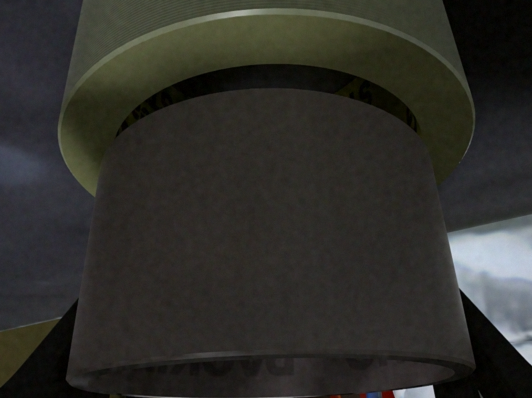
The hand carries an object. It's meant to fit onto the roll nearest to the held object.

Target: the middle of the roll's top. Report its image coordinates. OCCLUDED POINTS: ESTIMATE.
(268, 170)
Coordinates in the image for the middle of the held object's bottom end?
(266, 192)
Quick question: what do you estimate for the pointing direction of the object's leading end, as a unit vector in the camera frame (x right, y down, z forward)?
[-0.03, -0.89, 0.45]
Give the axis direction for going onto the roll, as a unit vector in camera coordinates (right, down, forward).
[-0.04, -0.89, 0.45]
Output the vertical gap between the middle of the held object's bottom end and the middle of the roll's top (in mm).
2.7 mm
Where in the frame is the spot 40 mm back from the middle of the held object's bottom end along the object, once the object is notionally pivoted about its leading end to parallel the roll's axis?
(273, 346)
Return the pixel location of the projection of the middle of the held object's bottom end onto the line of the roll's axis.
(268, 179)
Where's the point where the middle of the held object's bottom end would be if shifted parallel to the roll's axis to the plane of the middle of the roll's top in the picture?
(266, 183)
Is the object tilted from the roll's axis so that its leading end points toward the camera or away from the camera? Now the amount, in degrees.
0°
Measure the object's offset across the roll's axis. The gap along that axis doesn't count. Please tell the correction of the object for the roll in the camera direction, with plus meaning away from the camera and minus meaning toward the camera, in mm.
-6.7 mm
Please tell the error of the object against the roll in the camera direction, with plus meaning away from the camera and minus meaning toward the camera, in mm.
+6.7 mm
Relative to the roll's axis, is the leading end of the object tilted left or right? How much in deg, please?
Right, 1°
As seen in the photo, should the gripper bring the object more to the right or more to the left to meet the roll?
It should bring it more to the right.
